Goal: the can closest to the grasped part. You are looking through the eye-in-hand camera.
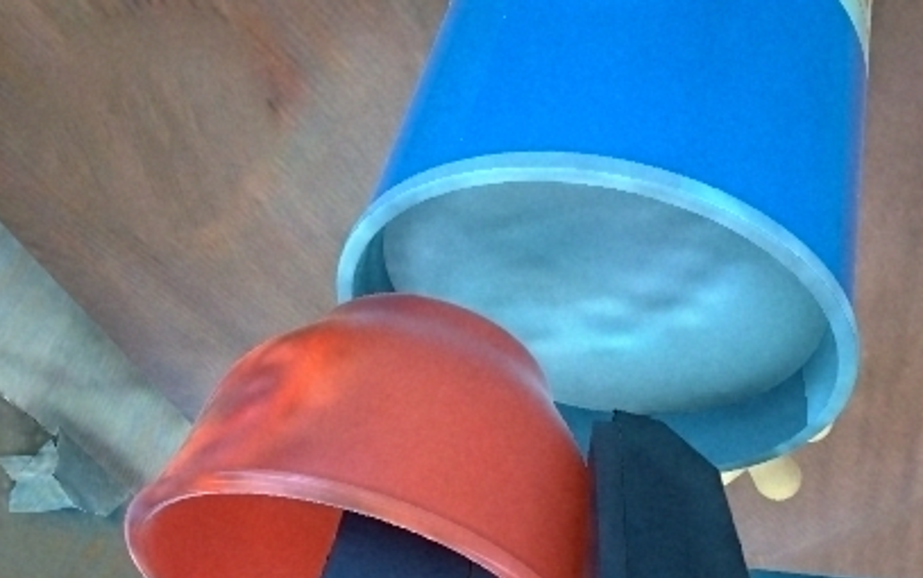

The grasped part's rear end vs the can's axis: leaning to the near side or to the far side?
Near side

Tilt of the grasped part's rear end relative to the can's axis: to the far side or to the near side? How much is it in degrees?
5.6 deg to the near side

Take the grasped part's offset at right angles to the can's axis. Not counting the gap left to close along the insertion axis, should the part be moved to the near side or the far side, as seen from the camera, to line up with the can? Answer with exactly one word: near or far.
far

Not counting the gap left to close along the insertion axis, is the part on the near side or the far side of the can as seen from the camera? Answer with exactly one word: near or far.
near

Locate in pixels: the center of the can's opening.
(583, 353)

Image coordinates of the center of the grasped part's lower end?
(433, 368)

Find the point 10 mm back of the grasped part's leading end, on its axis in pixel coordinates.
(409, 436)

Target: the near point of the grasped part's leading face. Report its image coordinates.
(447, 290)

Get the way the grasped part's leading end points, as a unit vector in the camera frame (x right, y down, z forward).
[0.24, -0.76, 0.60]

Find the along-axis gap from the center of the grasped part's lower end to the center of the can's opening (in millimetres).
9

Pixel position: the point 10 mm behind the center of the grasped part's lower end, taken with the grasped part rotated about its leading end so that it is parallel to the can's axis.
(410, 441)

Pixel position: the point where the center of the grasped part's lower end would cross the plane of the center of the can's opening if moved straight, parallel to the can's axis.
(452, 307)
